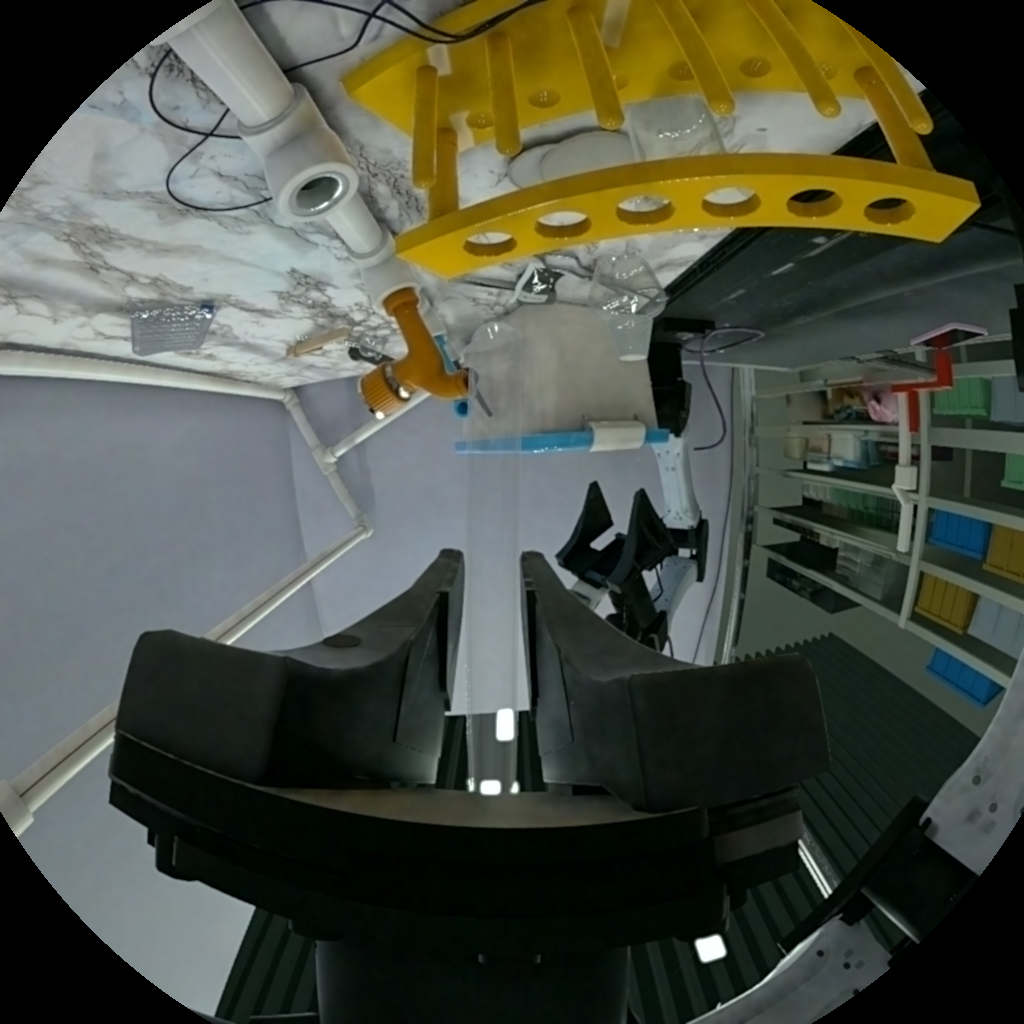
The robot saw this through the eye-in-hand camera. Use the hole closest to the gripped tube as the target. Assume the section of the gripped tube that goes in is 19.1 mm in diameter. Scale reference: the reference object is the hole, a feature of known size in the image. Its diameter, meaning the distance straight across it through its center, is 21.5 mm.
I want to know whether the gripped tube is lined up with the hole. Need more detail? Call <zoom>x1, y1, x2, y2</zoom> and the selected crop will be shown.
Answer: <zoom>370, 170, 720, 520</zoom>
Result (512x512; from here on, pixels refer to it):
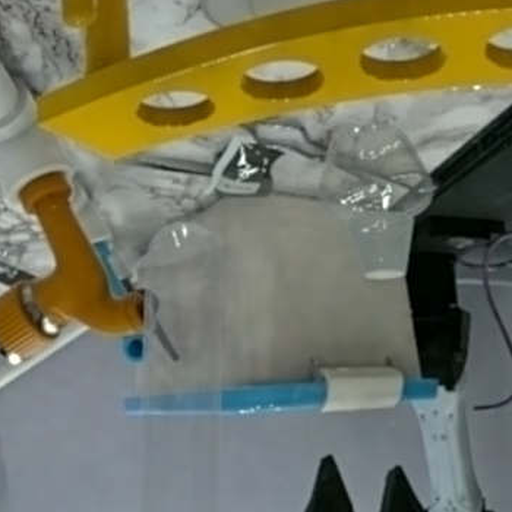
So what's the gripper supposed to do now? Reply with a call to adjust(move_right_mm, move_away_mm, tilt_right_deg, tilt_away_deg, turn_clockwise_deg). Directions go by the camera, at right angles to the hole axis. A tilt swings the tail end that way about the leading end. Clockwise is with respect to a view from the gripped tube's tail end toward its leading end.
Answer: adjust(-0.4, -0.4, 5, 12, 0)
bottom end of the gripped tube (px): (185, 226)
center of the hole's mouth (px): (175, 110)
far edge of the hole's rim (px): (176, 126)
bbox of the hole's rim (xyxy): [136, 92, 214, 126]
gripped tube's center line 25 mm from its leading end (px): (183, 311)
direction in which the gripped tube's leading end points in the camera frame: [0.01, -1.00, 0.03]
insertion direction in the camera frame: [-0.07, -0.98, -0.17]
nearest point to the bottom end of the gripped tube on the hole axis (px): (183, 226)
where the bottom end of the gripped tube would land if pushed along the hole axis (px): (177, 110)
